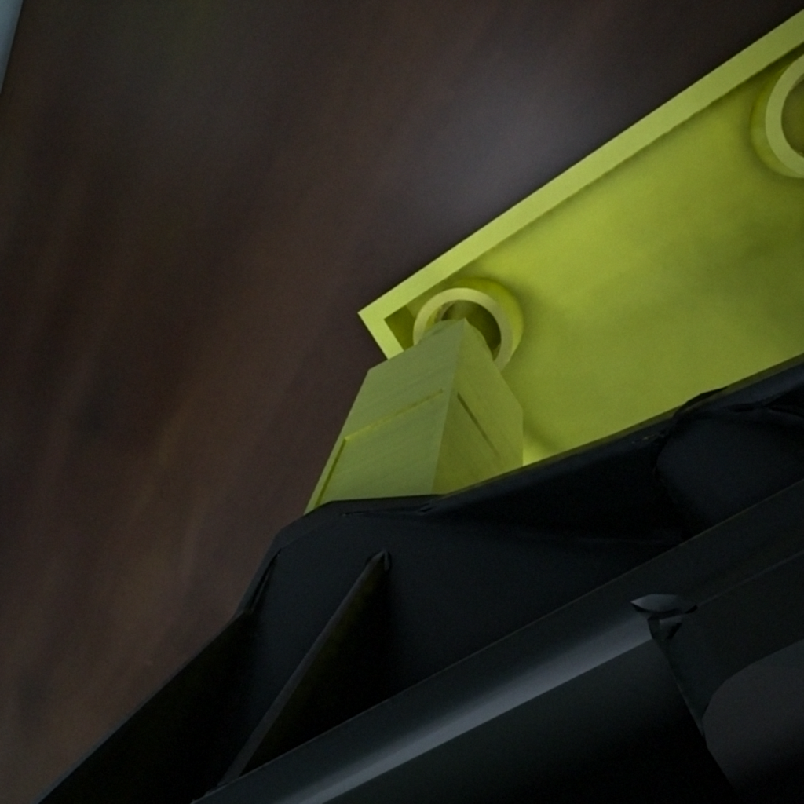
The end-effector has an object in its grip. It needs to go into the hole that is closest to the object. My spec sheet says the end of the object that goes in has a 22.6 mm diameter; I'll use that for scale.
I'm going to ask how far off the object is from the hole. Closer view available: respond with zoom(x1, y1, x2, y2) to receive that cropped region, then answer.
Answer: zoom(290, 160, 620, 490)
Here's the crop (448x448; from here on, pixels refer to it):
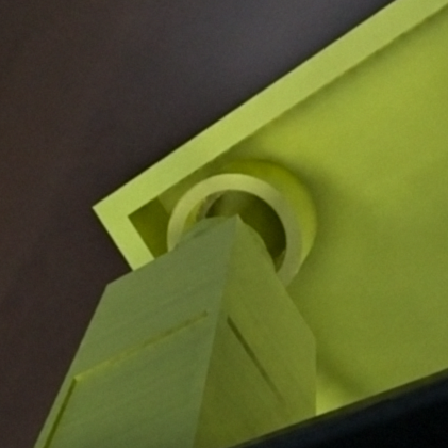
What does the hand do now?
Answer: Swing the object's rear end 8° to the left and 10° toward the top of the picture, pivoting on its leading end. Shift the object 0.8 mm toward the top of the picture. Then slide it straight in.
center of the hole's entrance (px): (233, 242)
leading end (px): (221, 258)
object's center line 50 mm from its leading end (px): (196, 376)
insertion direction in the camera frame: [0.29, -0.30, 0.91]
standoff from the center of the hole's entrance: 12.5 mm
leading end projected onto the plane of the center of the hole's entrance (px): (233, 246)
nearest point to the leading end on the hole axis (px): (221, 255)
